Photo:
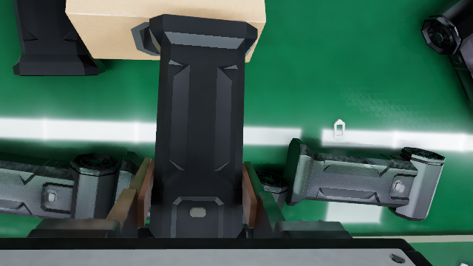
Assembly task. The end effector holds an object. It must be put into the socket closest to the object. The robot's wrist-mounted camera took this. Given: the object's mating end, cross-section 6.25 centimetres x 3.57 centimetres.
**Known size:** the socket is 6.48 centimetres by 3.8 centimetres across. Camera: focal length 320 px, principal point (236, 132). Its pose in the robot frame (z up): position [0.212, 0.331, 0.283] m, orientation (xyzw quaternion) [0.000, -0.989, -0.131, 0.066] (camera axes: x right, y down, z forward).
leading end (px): (203, 30)
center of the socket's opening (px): (190, 41)
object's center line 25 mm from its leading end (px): (202, 70)
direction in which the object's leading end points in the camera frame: [0.03, -0.99, 0.11]
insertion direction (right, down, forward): [-0.05, -0.97, 0.23]
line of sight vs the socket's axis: 60.7°
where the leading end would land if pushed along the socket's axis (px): (203, 22)
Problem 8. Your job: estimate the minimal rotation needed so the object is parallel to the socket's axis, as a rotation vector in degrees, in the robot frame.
[7, -2, 3]
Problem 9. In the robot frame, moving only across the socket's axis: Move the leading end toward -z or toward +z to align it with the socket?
-z
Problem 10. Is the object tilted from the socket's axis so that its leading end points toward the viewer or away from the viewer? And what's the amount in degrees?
toward, 7.3°
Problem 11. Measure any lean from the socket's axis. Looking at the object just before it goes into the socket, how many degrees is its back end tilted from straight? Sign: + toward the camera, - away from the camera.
-7.3°
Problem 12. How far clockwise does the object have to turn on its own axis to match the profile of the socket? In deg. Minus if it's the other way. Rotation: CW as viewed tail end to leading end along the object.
-0.4
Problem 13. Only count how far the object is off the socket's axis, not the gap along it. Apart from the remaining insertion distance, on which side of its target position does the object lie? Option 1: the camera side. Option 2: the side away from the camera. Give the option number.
1
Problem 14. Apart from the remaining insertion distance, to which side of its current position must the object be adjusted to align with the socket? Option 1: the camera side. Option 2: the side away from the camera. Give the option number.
2
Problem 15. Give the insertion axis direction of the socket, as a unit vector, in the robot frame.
[0.00, -0.88, -0.48]
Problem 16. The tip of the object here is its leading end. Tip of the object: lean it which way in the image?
Left
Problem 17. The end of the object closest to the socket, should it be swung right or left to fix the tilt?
It should be swung left.
